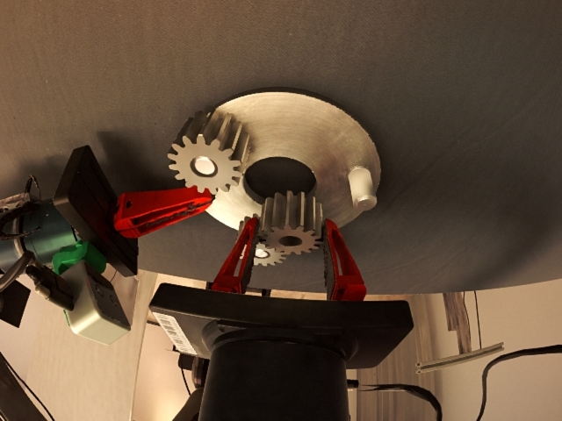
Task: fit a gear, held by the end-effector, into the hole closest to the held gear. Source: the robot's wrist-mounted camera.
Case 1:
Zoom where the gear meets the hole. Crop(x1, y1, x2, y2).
crop(190, 80, 380, 270)
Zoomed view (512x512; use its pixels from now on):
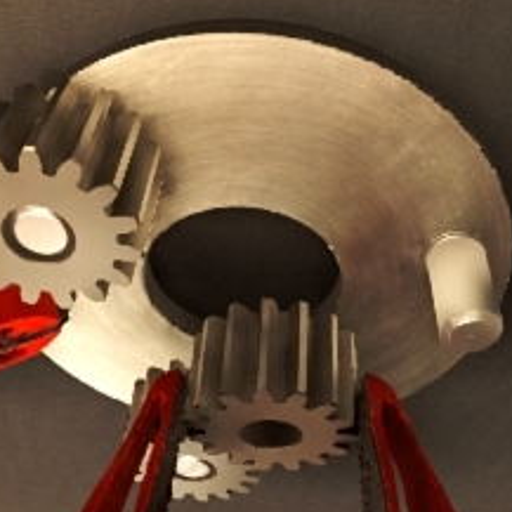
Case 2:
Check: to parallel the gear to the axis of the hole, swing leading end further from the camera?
Yes
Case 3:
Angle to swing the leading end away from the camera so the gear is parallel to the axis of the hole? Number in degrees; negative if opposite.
+4
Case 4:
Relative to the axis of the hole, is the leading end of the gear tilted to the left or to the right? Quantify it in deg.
0°
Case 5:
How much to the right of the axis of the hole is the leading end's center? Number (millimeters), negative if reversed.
+9.6
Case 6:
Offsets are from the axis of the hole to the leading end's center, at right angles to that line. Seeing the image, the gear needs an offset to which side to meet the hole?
The left
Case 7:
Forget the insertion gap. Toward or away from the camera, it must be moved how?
Toward the camera
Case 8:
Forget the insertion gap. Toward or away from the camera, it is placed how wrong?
Too far away from the camera
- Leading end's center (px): [275, 348]
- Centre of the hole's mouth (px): [242, 284]
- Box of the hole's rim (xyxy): [143, 208, 342, 347]
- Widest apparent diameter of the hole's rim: 199 px
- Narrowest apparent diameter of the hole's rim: 139 px
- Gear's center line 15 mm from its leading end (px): [273, 397]
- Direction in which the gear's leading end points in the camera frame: [0.07, -0.82, 0.56]
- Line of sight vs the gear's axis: 55°
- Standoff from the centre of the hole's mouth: 8.6 mm
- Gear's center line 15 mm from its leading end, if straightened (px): [273, 395]
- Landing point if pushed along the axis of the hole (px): [276, 323]
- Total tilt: 4°
